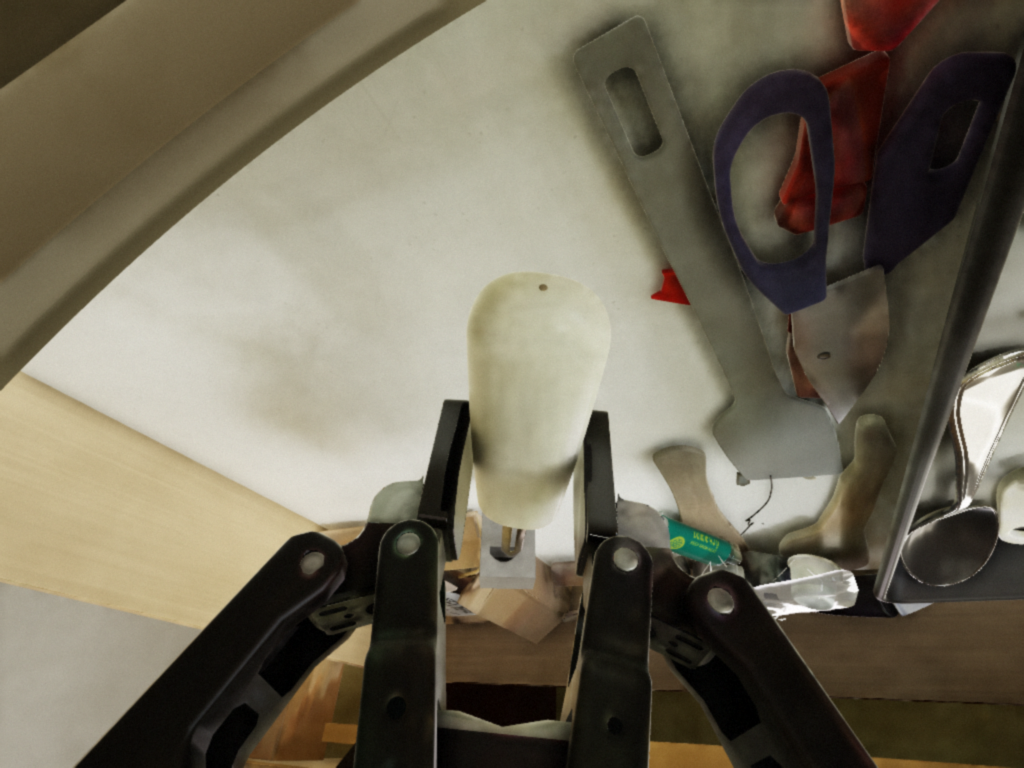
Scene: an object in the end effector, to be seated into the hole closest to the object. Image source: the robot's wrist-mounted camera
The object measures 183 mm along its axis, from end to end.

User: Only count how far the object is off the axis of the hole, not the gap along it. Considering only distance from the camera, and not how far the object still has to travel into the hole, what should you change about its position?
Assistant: Move it farther from the camera

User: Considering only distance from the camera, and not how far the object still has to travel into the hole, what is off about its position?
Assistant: It is too close to the camera

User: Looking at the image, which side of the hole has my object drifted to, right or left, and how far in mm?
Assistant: Right, 3.6 mm

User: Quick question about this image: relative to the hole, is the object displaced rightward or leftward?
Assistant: It's displaced rightward.

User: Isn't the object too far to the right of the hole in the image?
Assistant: Yes
